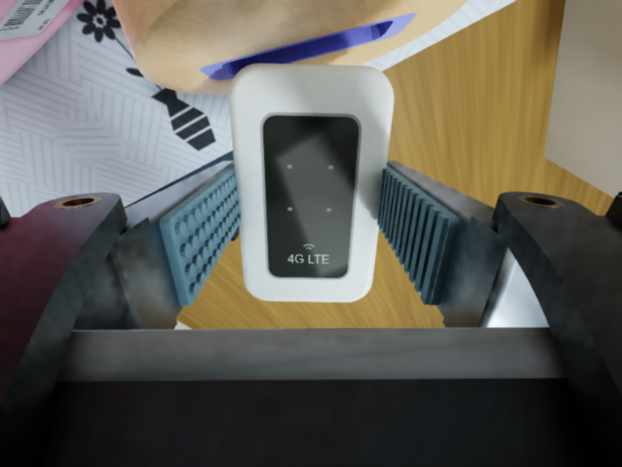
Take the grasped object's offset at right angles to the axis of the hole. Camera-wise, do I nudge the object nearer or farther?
farther

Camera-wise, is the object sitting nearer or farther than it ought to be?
nearer

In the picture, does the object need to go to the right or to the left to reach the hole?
It needs to go to the left.

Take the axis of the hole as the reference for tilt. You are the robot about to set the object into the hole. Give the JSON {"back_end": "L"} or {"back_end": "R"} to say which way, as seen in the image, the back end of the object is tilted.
{"back_end": "L"}

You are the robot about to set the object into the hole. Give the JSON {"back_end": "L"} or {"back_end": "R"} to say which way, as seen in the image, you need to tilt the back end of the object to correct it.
{"back_end": "R"}

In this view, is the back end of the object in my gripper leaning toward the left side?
Yes
